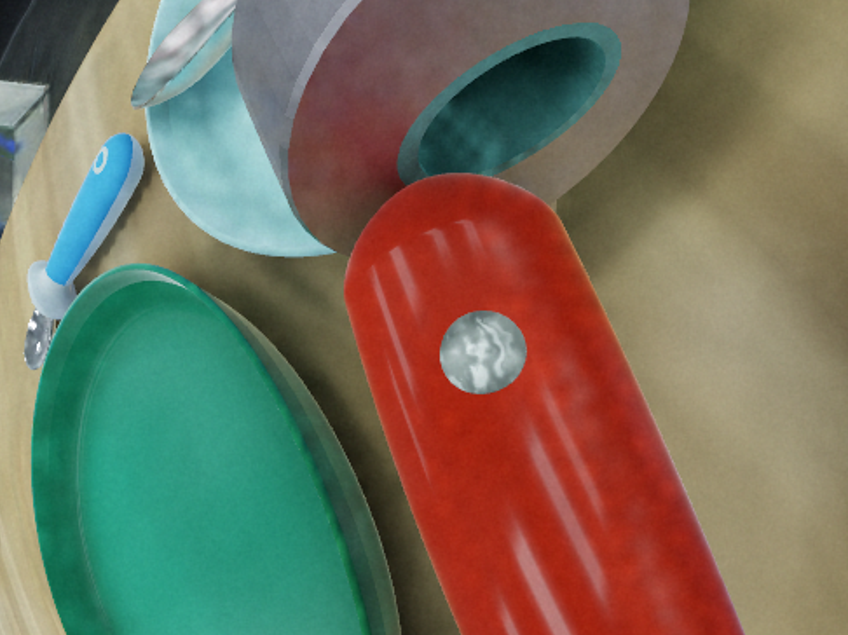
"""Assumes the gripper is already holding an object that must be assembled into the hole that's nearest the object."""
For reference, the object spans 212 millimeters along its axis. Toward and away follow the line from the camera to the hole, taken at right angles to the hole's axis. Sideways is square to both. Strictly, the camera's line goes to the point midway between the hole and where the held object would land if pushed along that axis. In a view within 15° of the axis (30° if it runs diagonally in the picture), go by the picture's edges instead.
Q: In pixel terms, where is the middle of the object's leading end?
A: (423, 183)

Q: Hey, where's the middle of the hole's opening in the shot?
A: (517, 109)

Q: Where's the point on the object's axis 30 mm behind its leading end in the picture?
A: (566, 545)

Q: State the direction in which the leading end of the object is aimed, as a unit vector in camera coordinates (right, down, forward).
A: [-0.35, -0.81, 0.47]

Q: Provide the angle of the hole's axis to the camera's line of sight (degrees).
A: 57°

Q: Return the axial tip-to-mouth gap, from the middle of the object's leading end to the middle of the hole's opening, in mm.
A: 0.4 mm

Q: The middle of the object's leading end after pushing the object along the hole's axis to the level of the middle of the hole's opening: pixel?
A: (421, 180)

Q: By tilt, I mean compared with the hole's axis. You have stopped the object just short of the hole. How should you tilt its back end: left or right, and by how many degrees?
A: Right, 11°

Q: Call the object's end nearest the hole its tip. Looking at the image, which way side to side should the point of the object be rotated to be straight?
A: Left
